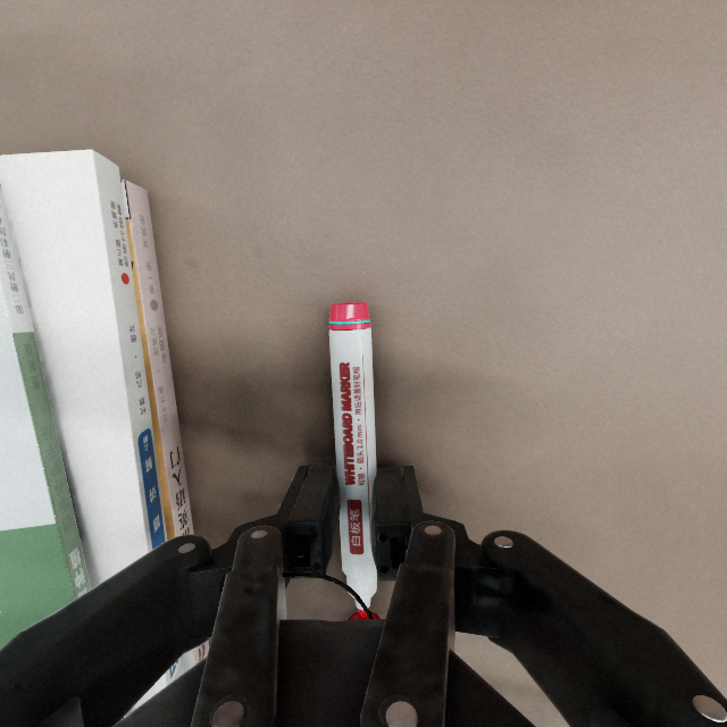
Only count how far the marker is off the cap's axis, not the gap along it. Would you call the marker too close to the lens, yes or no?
No
